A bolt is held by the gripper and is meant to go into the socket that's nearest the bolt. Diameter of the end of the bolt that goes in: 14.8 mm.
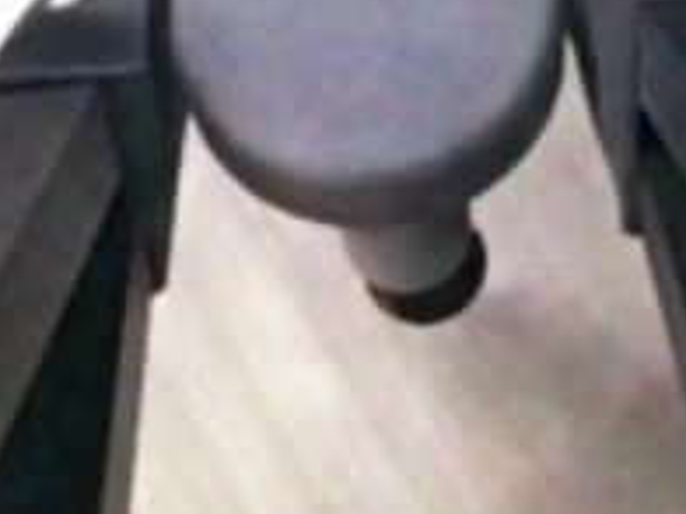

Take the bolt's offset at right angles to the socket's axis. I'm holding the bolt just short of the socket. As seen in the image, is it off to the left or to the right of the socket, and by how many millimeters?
To the right, 2.7 mm

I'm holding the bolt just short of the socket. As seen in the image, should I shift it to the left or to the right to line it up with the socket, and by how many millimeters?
To the left, 2.7 mm

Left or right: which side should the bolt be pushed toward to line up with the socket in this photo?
left

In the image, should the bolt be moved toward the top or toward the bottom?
Top

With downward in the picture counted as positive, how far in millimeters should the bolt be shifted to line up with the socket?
-1.1 mm

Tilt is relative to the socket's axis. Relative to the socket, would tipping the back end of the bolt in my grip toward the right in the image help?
No

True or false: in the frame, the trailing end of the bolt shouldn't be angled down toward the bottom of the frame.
False

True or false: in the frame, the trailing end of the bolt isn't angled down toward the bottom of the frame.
True

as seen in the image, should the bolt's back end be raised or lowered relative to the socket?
it should be lowered.
